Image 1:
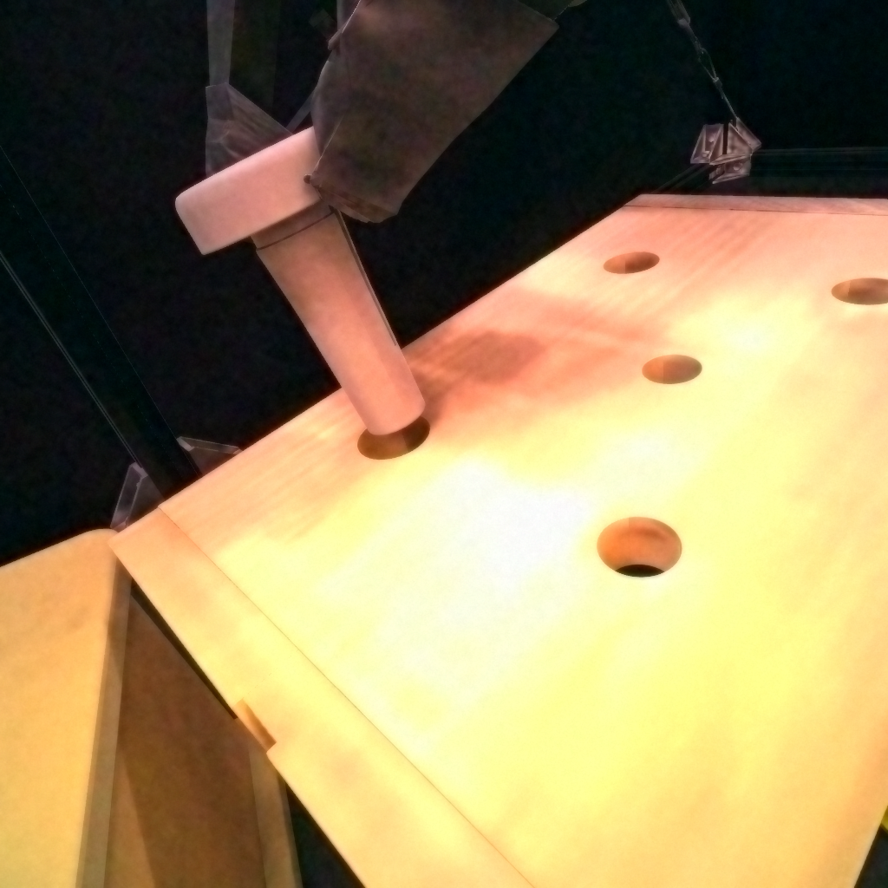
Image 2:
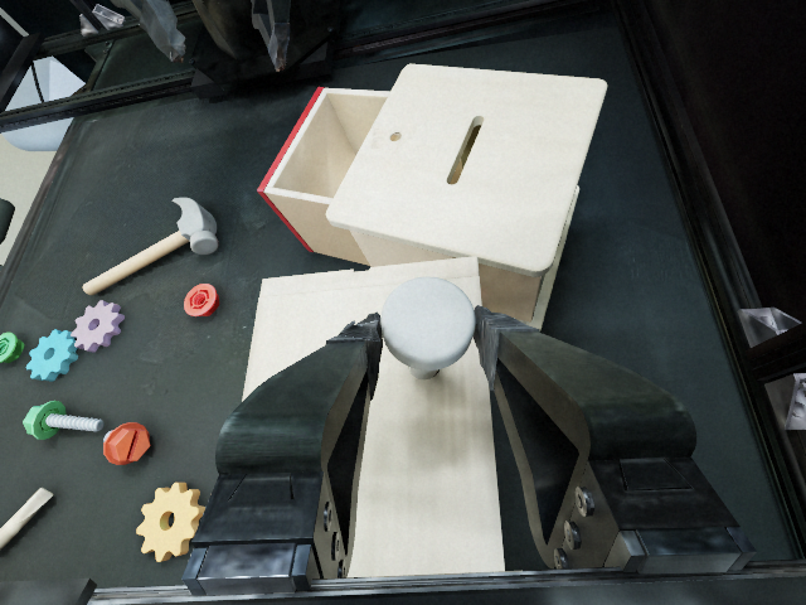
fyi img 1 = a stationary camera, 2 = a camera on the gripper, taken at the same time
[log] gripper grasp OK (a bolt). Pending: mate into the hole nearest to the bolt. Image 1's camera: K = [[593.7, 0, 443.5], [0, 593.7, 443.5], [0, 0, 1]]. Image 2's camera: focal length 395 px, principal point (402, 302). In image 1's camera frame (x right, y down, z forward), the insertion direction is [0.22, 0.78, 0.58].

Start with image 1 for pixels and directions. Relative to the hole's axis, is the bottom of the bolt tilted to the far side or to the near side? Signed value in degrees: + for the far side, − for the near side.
-8
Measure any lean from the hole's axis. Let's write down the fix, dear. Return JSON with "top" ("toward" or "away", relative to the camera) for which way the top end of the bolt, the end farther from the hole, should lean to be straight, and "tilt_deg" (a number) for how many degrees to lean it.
{"top": "toward", "tilt_deg": 8}
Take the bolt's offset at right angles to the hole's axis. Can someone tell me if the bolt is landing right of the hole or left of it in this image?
It's landing right of it.
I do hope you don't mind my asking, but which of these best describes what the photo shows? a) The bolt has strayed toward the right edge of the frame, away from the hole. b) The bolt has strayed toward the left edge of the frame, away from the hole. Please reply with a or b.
a
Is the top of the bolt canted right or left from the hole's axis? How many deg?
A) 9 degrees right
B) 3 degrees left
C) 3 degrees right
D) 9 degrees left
D
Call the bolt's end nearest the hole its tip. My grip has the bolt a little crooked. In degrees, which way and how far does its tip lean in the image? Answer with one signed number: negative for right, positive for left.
-9°
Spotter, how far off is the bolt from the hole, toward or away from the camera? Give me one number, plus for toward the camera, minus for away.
-1.3 mm
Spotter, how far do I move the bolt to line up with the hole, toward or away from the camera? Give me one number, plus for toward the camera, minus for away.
+1.3 mm
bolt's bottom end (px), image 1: (397, 417)
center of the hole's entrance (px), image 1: (393, 435)
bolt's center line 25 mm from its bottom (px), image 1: (342, 314)
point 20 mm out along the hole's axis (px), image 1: (366, 355)
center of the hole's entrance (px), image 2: (424, 362)
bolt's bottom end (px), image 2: (423, 366)
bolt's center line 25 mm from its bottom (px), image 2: (425, 347)
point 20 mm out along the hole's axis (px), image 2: (417, 351)
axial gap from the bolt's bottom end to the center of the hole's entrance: 3.3 mm
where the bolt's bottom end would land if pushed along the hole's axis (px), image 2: (424, 367)
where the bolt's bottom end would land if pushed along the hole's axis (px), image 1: (401, 429)
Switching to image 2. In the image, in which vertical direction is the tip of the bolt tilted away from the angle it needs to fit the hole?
Down
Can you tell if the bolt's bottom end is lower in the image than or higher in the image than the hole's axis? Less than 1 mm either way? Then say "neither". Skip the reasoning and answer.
lower
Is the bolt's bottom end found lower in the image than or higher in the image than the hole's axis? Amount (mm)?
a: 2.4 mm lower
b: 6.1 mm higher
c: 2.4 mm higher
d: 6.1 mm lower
a
